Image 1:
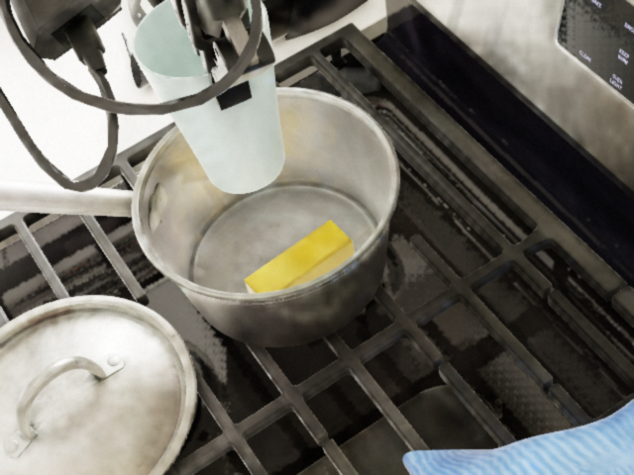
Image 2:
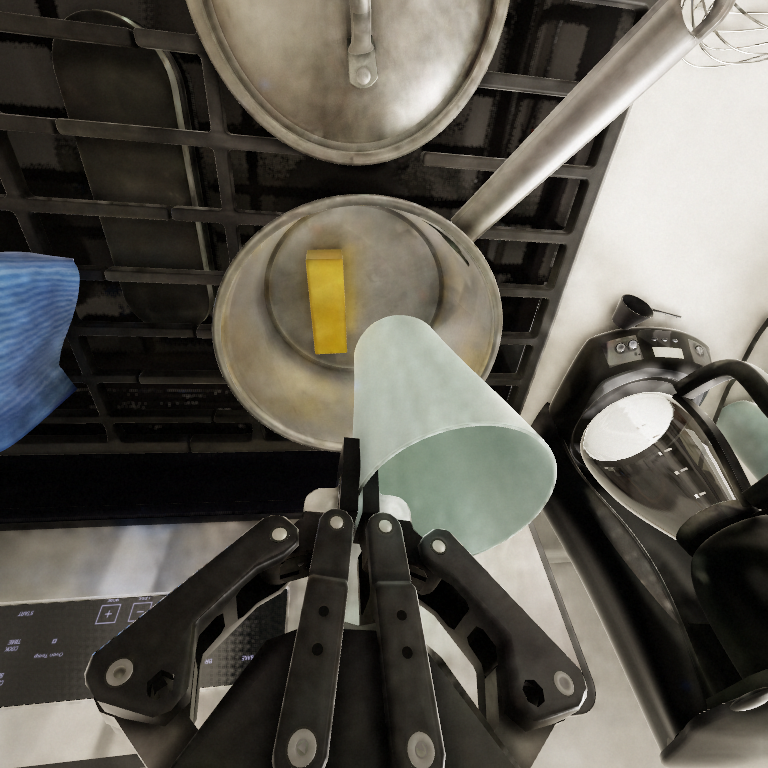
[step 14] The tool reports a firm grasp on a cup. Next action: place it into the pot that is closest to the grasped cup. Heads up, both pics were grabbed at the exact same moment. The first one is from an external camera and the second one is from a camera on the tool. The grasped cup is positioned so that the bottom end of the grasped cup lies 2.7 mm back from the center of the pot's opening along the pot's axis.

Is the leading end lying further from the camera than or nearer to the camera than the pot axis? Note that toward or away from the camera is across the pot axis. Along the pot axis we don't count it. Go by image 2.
Further

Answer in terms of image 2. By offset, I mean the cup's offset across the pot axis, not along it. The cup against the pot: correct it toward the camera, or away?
toward the camera
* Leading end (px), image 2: [395, 352]
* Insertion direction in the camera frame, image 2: [-0.11, -0.57, 0.81]

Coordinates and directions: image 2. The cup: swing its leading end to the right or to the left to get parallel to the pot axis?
Right

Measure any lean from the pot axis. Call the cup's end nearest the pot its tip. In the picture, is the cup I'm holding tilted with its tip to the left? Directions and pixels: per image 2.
Yes
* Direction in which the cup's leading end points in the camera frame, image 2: [-0.17, -0.56, 0.81]
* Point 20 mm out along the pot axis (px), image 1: [258, 168]
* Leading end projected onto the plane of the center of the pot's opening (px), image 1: [247, 167]
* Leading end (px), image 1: [246, 165]
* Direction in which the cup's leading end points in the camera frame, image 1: [0.19, 0.62, 0.76]
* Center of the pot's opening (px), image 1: [263, 185]
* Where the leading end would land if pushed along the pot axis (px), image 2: [395, 350]
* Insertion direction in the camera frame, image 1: [0.14, 0.58, 0.80]
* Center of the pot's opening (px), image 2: [363, 350]
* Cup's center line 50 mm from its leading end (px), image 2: [412, 395]
